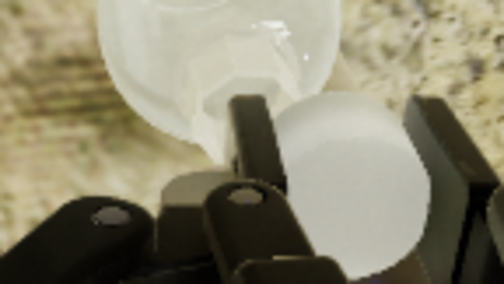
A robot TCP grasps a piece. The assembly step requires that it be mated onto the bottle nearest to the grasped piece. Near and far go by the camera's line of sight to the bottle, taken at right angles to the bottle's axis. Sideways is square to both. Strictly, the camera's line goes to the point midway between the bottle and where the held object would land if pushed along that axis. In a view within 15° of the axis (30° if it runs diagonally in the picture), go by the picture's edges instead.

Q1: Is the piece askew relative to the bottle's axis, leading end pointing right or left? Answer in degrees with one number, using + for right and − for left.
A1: 2

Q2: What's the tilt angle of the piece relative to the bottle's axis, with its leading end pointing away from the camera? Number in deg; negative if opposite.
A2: 6

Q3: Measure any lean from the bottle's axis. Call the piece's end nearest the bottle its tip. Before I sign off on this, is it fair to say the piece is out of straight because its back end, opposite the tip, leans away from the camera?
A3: No

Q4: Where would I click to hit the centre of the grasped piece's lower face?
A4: (330, 162)

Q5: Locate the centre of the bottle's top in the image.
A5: (248, 119)

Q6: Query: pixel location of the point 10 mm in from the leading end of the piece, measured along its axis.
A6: (340, 188)

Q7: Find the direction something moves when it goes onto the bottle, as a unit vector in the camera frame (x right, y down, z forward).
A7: [-0.06, -0.55, 0.83]

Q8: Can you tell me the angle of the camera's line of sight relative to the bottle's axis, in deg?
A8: 31

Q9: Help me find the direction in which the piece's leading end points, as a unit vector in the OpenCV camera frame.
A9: [0.00, -0.48, 0.88]

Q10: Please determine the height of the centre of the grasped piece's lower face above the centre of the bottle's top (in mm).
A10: 18.9

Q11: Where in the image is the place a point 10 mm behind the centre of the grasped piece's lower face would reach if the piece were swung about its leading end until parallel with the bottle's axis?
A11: (343, 192)

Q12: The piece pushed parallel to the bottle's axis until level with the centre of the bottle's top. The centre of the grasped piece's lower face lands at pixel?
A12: (309, 113)

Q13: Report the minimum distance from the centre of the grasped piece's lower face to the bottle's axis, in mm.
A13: 12.7
